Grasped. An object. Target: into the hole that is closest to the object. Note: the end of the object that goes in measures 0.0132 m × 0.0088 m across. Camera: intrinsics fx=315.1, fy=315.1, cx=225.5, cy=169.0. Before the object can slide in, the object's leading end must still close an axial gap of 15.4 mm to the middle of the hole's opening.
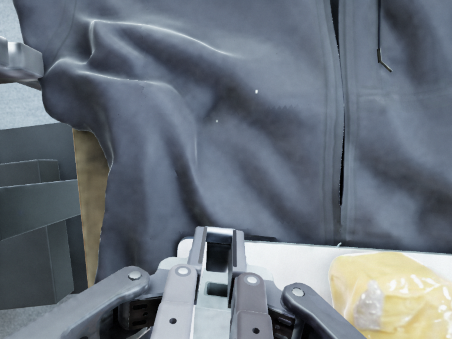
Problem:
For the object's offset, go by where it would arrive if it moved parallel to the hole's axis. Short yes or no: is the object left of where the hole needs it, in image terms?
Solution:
Yes
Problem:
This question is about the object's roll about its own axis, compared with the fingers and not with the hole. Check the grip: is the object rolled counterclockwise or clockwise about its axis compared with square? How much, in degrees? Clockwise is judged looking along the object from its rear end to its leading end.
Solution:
Clockwise, 1°
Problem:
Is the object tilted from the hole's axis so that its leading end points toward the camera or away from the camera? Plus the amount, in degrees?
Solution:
Toward, 2°
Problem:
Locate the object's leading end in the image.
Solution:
[217, 268]
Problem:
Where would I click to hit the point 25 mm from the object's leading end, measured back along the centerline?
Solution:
[220, 230]
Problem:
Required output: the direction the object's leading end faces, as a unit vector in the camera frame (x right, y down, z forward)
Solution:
[-0.08, 0.94, 0.34]
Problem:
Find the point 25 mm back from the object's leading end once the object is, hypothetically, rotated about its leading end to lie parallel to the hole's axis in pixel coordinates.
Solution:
[220, 231]
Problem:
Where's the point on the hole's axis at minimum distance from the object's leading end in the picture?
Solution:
[220, 268]
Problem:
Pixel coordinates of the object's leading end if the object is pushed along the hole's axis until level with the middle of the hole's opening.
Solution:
[215, 289]
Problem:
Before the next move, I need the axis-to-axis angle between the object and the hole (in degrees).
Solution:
2°
